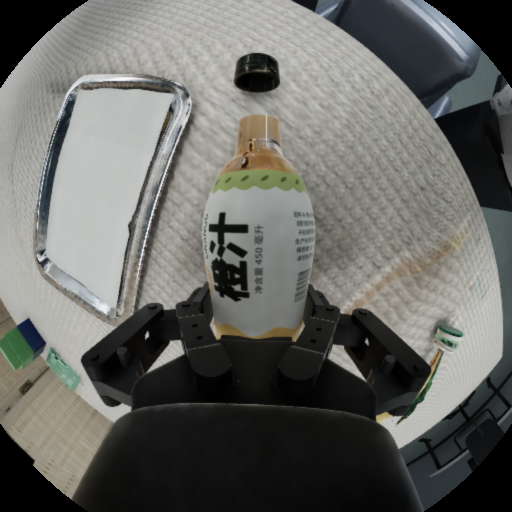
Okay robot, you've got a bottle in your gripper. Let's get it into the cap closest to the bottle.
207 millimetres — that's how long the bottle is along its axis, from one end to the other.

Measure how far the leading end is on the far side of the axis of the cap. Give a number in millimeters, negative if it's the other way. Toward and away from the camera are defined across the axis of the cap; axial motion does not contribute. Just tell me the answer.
-2
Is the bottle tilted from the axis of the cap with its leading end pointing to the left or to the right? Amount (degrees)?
1° left
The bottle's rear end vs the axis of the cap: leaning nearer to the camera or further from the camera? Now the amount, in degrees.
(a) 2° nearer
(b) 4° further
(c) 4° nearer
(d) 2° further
c
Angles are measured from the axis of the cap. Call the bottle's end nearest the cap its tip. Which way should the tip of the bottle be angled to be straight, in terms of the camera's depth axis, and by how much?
Toward the camera, 4°
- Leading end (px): [258, 123]
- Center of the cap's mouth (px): [256, 82]
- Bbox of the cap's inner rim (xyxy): [236, 72, 277, 92]
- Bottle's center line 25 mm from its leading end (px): [259, 158]
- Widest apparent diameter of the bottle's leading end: 41 px
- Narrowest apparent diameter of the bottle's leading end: 16 px
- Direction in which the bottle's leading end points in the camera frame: [0.00, -0.98, -0.19]
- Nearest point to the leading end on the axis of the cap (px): [256, 124]
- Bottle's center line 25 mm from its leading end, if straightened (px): [258, 159]
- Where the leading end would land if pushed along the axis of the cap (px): [259, 81]
